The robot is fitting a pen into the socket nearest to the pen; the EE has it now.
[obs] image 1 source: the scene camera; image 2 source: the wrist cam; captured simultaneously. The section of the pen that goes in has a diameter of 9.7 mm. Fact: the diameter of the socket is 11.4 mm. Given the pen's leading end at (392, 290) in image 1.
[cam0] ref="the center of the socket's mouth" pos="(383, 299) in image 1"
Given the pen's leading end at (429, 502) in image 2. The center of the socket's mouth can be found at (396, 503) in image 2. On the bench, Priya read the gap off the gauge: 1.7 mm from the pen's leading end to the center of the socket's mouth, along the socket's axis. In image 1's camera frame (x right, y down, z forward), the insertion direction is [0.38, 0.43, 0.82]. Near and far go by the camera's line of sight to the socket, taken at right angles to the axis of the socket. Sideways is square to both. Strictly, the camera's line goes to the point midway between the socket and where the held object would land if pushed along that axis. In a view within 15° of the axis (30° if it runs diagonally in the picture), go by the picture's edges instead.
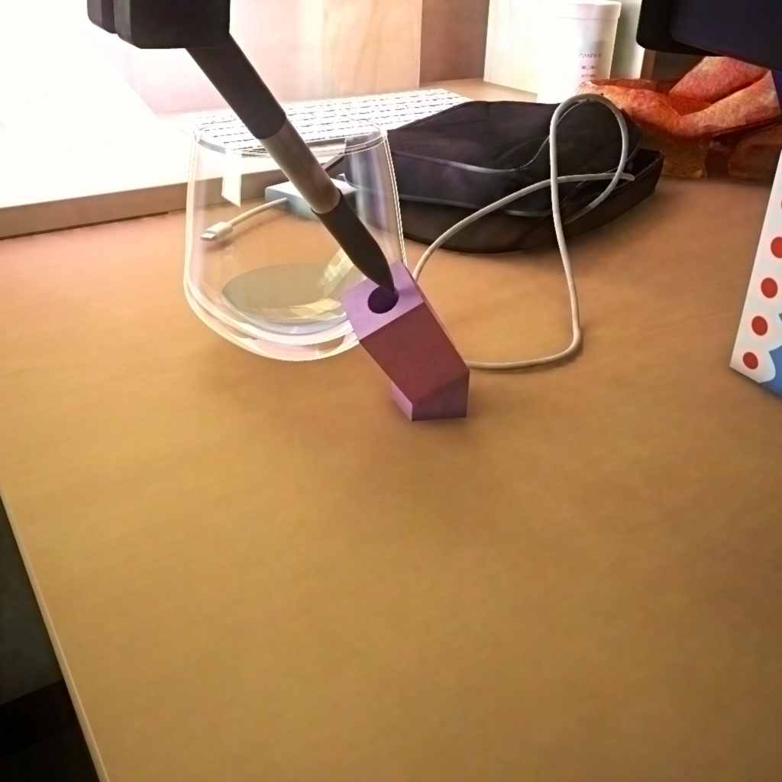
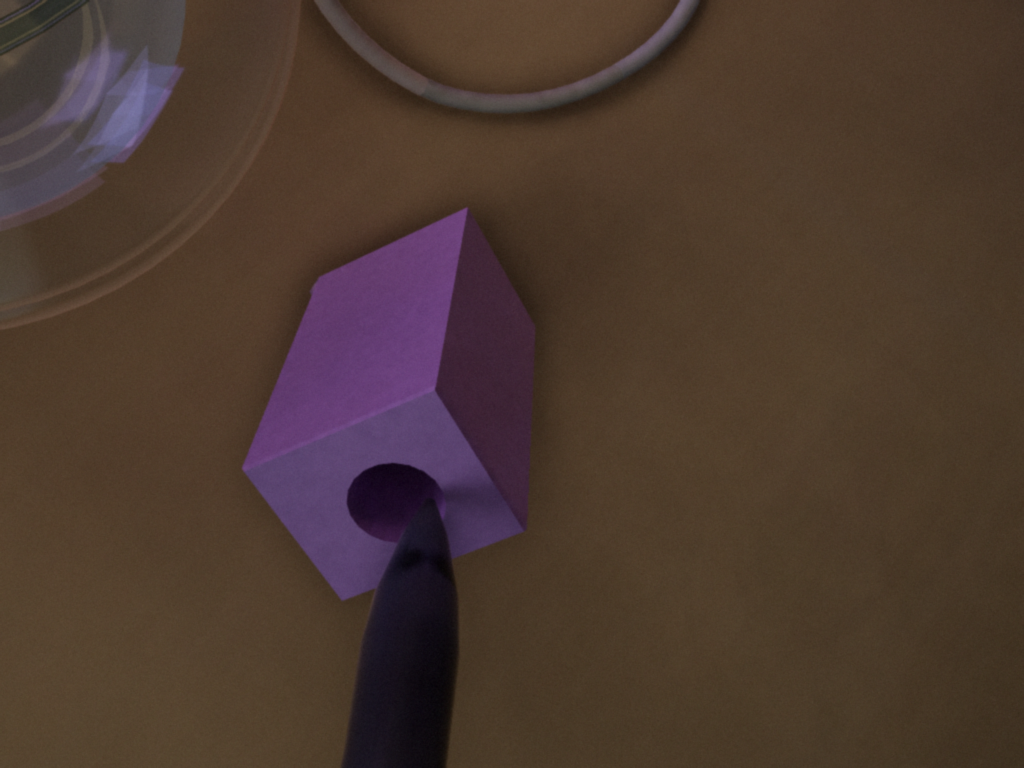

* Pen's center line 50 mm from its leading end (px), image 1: (326, 201)
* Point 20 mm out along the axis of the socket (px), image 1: (358, 265)
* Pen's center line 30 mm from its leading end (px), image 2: (402, 711)
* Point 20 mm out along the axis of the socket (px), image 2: (372, 624)
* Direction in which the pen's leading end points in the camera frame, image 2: [0.03, -0.56, 0.83]
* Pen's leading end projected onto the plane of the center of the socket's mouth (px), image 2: (431, 493)
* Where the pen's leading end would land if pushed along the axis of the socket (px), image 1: (394, 293)

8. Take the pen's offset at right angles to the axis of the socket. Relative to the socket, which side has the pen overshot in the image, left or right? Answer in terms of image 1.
Right

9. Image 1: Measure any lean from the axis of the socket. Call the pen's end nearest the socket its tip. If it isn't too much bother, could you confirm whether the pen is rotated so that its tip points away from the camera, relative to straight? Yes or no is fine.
Yes

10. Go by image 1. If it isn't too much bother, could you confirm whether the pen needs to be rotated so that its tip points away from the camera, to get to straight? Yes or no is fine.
No
